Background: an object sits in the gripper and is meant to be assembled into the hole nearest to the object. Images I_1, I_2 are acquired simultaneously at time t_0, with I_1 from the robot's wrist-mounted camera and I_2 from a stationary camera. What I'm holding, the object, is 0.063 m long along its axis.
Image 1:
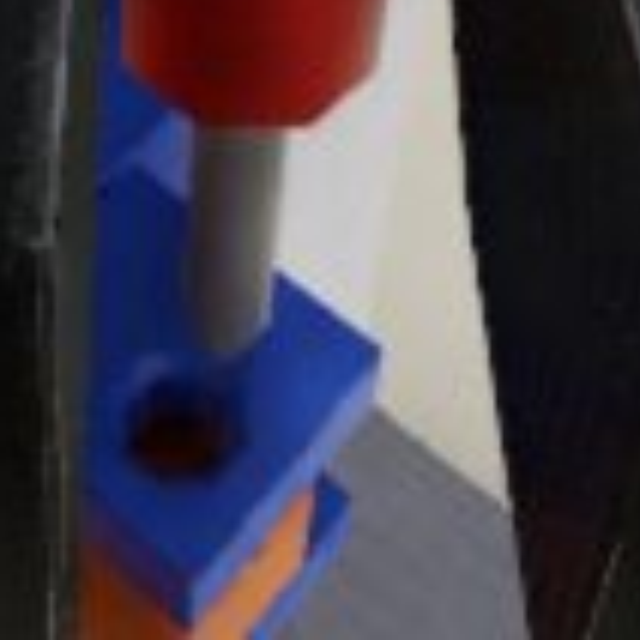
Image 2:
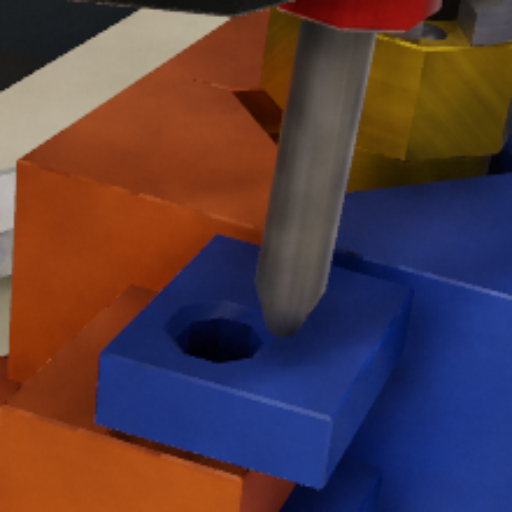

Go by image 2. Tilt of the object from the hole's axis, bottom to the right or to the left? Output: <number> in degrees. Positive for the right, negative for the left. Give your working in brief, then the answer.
Bottom at [281, 332]
30 mm back along its center line: [337, 34]
If it were straight, that would be at [320, 34]
The difference has a component of 17.2 px to the right
At about 11.96 px/mm, that's 17.2 / 11.96 = 1.4 mm
Its rear end leans asin(1.4 / 30) = 3° that way, so its bottom points to the left
So: -3

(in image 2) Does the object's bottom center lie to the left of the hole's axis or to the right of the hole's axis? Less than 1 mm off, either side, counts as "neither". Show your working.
Bottom at [281, 332], hole at [220, 330]
Gap along the axis ≈ 1.2 mm
Pushed straight in, it lands at [279, 342]
Its miss has a component of 60.1 px to the right
Scale that way ≈ 10.98 px/mm
Offset = 60.1 / 10.98 = 5.5 mm
So: Right

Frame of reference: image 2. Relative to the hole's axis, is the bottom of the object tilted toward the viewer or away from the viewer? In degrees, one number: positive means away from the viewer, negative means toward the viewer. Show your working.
If it were straight, the object would be seen about 56° from end-on
It's seen about 57° from end-on
Its rear end leans 57 - 56 = 1° away from the viewer, so its bottom points toward the viewer
So: -1

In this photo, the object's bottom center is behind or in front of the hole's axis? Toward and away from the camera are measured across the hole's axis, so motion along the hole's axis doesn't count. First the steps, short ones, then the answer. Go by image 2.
Image 2: bottom at [281, 332], hole at [220, 330]
Image 1: bottom at [222, 348], hole at [178, 418]
Let g be the gap along the axis, d the offset away from image 2's camera, and s the offset to the right in image 2
s ≈ 5.5 mm
In image 2 it looks 0.2 mm out along the axis: 0.83 g + 0.56 d - 0.01 s = 0.2
In image 1 it looks 2.9 mm across the axis (right is positive): -0.95 d + 0.3 s = 2.9
Solving: g = 1.2 mm, d = -1.3 mm
So: In front
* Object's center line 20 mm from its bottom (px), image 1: [236, 173]
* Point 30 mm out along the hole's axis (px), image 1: [192, 167]
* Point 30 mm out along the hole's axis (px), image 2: [253, 33]
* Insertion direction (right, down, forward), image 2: [-0.19, 0.91, 0.38]
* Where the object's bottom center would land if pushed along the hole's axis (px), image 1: [221, 356]
